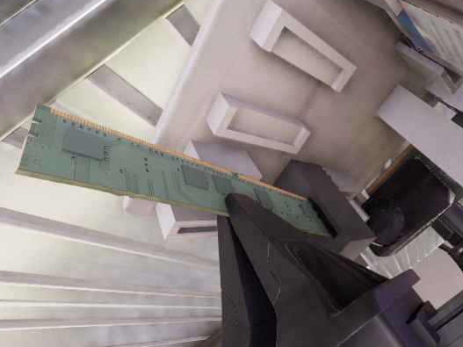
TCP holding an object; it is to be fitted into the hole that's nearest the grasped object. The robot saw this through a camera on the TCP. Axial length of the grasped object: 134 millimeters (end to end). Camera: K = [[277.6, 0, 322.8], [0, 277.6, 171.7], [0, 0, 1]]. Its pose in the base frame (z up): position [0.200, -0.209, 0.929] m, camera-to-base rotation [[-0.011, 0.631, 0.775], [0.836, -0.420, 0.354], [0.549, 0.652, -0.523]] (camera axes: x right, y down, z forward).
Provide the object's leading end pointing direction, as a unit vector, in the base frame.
[0.78, 0.62, 0.10]

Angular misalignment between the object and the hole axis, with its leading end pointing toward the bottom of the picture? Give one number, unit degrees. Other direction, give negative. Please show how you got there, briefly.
Leading end at (318,216)
50 mm back along its center line: (260,200)
If it were straight, that would be at (255,218)
The difference has a component of 18.2 px toward the top of the picture
At about 2.03 px/mm, that's 18.2 / 2.03 = 9.0 mm
Its rear end leans asin(9.0 / 50) = 10° that way, so its leading end points toward the bottom of the picture
So: 10

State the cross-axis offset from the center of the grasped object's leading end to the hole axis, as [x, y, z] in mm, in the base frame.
[-0.2, 0.1, 0.0]

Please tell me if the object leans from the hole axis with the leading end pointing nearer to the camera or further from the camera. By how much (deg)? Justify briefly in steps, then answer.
Leading end at (318,216)
50 mm back along its center line: (260,200)
If it were straight, that would be at (255,218)
The difference has a component of 3.2 px nearer to the camera
At about 1.31 px/mm, that's 3.2 / 1.31 = 2.4 mm
Its rear end leans asin(2.4 / 50) = 3° that way, so its leading end points further from the camera
So: 3° further

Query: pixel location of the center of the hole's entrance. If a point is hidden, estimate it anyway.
(321,216)

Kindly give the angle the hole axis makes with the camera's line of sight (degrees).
38

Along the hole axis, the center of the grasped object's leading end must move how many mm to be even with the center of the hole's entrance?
2.2 mm

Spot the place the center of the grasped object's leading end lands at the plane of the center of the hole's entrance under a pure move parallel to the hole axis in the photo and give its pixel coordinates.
(320,216)

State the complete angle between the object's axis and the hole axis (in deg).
11
